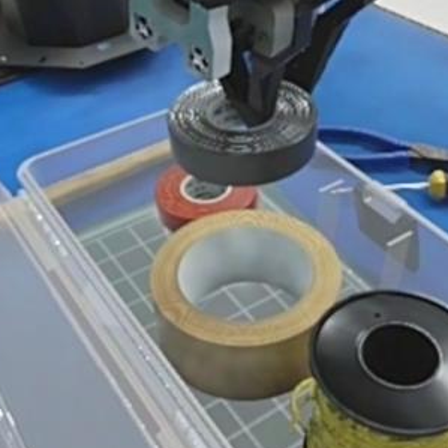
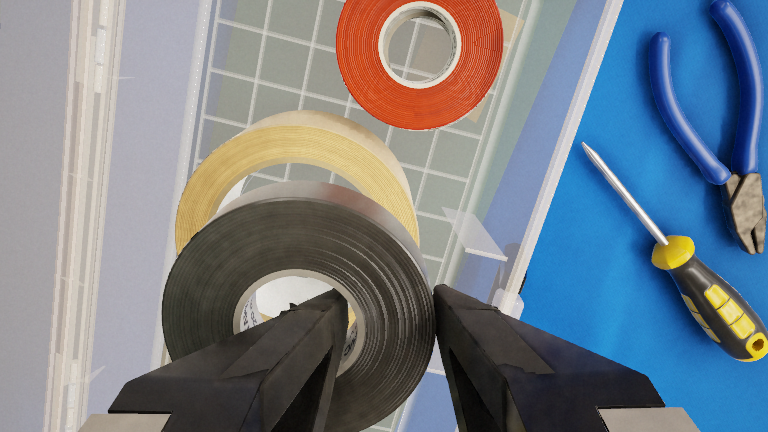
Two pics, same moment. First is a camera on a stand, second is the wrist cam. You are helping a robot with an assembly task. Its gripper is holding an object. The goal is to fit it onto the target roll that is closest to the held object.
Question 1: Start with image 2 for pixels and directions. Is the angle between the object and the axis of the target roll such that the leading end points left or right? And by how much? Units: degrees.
right, 1°
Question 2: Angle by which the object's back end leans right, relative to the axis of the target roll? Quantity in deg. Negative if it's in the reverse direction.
-1
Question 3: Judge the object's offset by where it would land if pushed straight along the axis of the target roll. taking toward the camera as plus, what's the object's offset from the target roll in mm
+15.7 mm
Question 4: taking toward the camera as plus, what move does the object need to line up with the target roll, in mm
-15.7 mm
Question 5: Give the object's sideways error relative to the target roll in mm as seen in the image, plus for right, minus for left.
+9.7 mm
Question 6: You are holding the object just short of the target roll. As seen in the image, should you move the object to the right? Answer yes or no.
No
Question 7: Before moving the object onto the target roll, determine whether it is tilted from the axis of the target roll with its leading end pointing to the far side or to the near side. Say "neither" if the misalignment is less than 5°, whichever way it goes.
neither
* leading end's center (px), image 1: (243, 143)
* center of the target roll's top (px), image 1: (245, 270)
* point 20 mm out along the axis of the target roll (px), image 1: (244, 244)
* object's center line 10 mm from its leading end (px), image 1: (242, 126)
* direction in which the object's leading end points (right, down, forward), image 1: [0.02, 0.75, 0.66]
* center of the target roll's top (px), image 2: (297, 246)
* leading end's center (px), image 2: (308, 298)
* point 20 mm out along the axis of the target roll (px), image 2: (291, 263)
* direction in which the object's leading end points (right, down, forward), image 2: [0.00, -0.30, 0.95]
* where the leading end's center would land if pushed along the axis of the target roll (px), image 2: (328, 222)
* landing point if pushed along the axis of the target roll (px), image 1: (247, 248)
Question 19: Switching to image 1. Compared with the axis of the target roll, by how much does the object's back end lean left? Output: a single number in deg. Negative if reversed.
1
